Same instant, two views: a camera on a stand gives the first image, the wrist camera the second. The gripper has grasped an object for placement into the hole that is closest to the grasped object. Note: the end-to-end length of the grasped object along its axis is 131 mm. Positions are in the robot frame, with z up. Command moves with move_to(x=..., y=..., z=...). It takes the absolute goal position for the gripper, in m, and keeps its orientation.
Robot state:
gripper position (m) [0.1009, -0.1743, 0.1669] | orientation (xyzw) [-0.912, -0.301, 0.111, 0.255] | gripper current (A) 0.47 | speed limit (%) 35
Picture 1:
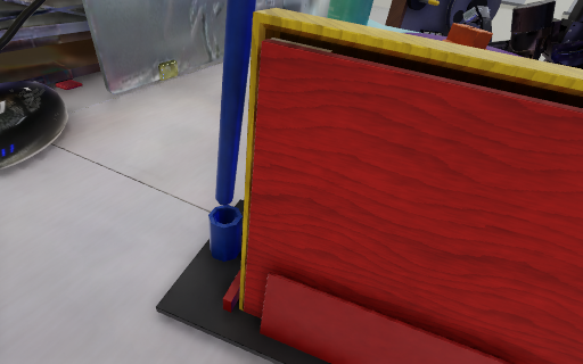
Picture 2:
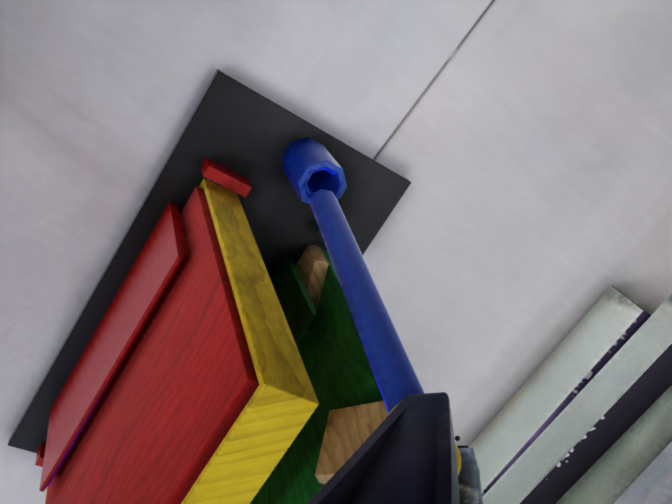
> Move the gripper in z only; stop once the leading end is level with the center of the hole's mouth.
move_to(x=0.1009, y=-0.1743, z=0.1524)
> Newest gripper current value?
0.47 A
